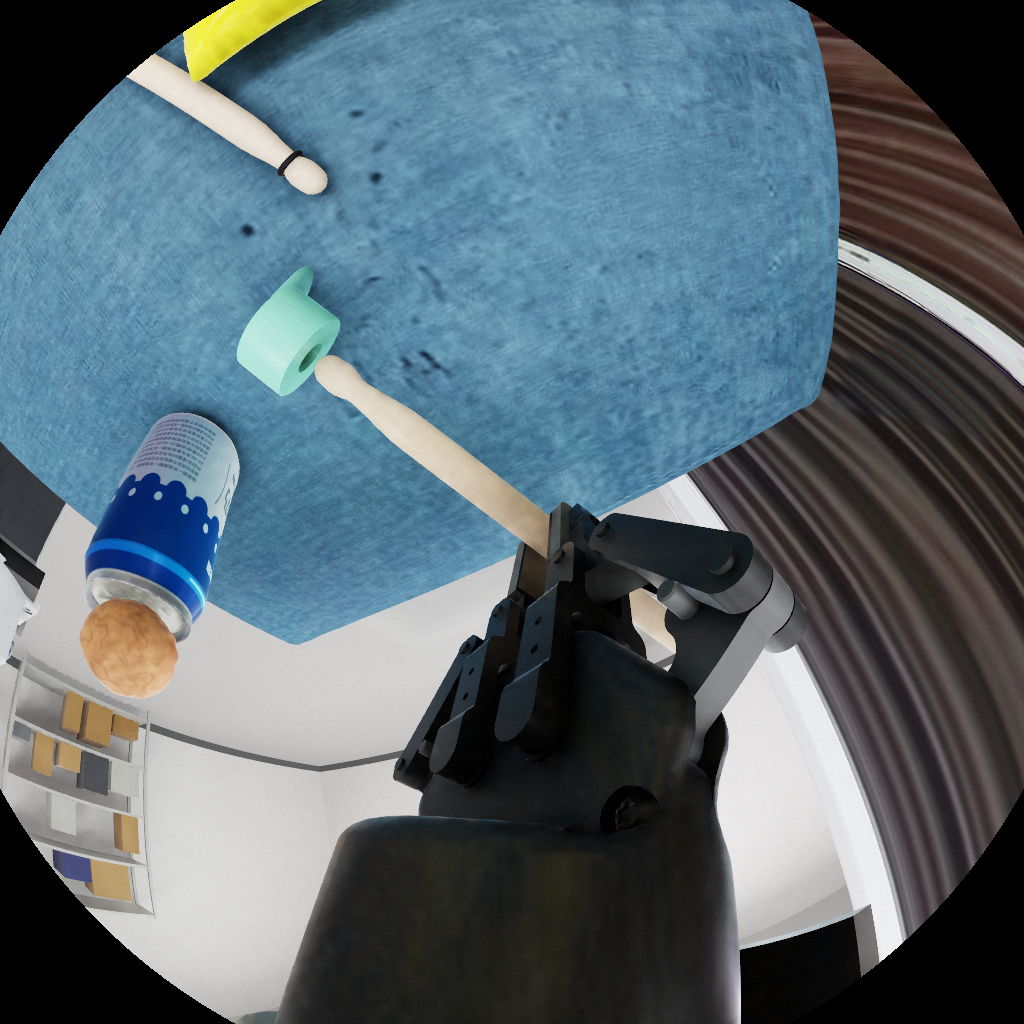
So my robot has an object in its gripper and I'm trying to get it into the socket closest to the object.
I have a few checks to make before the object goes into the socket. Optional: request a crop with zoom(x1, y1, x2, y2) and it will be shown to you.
zoom(260, 290, 420, 450)
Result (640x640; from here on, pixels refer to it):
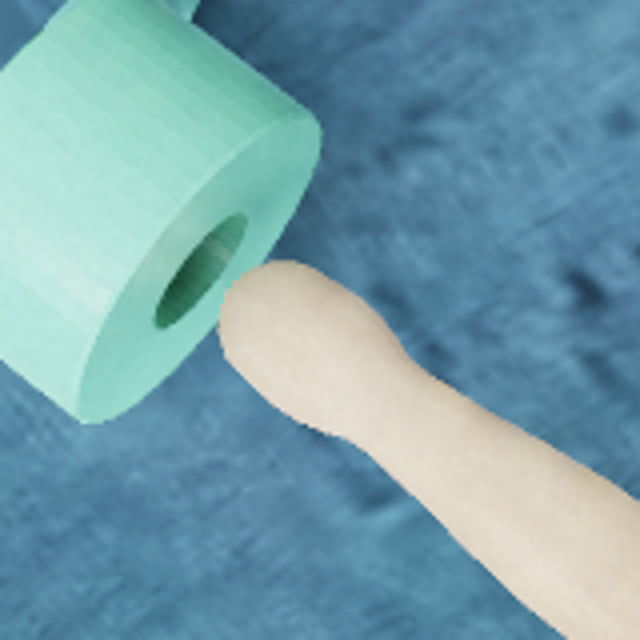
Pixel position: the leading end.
(235, 289)
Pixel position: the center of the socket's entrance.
(200, 271)
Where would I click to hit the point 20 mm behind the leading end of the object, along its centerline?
(382, 402)
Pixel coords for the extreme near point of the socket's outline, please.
(185, 259)
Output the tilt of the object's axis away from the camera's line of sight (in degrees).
67
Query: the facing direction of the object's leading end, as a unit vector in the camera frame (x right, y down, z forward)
[-0.78, -0.60, -0.20]
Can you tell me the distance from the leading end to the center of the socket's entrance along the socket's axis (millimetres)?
3.7
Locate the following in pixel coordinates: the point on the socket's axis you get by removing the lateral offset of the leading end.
(228, 292)
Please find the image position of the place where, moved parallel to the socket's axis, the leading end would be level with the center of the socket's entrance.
(208, 268)
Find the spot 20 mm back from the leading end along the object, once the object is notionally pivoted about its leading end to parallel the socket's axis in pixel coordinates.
(387, 406)
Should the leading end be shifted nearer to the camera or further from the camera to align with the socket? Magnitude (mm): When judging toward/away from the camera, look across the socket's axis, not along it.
1.5 mm nearer
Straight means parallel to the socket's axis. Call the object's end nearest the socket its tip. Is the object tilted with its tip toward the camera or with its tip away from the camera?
It's tilted 8° with its tip away from the camera.
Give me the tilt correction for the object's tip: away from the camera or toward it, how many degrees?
Toward the camera, 8°
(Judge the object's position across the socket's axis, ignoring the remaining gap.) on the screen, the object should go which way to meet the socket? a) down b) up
a
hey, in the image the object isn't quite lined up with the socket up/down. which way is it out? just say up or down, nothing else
up
